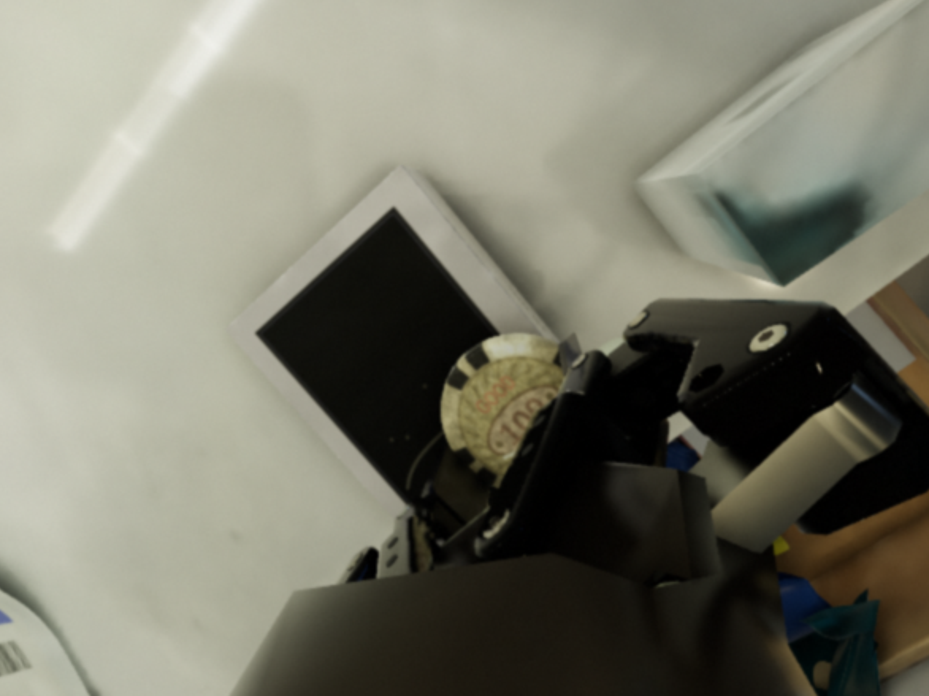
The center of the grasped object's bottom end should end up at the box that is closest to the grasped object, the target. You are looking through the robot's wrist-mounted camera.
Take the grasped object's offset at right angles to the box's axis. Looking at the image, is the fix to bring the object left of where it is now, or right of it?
The fix is to bring it left.
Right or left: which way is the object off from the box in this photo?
It's off to the right.
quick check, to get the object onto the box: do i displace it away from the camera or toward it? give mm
away from the camera, 17 mm
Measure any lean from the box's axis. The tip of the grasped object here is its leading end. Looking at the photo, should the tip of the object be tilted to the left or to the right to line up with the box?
To the right.
